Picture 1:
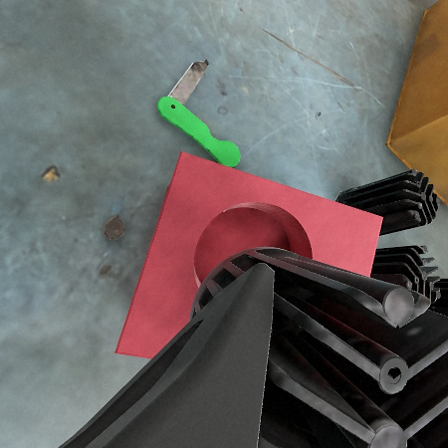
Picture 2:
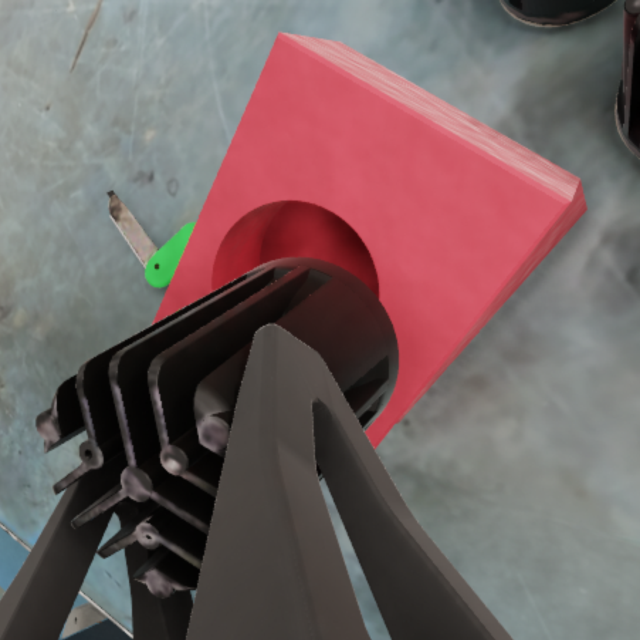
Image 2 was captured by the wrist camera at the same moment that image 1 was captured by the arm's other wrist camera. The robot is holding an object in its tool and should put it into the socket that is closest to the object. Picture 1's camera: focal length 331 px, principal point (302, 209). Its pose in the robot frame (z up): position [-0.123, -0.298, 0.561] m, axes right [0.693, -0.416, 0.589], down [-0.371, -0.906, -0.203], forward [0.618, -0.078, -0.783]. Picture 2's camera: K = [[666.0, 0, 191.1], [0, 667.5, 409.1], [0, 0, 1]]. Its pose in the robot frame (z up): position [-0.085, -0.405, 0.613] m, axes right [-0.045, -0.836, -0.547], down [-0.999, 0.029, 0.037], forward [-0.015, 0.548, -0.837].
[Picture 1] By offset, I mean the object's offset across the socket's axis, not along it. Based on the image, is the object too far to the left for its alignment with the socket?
Yes
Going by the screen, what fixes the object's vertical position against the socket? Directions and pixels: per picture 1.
Bring it higher
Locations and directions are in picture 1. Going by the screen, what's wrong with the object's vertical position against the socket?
It's low
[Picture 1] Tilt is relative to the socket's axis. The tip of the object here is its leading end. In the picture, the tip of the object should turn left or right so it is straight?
right
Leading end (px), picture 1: (263, 317)
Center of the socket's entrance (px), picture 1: (256, 261)
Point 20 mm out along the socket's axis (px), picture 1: (265, 265)
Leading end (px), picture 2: (301, 354)
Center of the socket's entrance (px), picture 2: (290, 293)
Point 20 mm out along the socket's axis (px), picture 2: (262, 310)
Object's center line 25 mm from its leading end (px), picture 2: (260, 386)
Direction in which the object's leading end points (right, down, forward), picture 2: [0.50, -0.35, 0.79]
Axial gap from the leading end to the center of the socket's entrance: 31 mm
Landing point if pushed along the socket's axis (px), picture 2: (340, 321)
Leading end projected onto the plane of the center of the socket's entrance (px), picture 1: (249, 300)
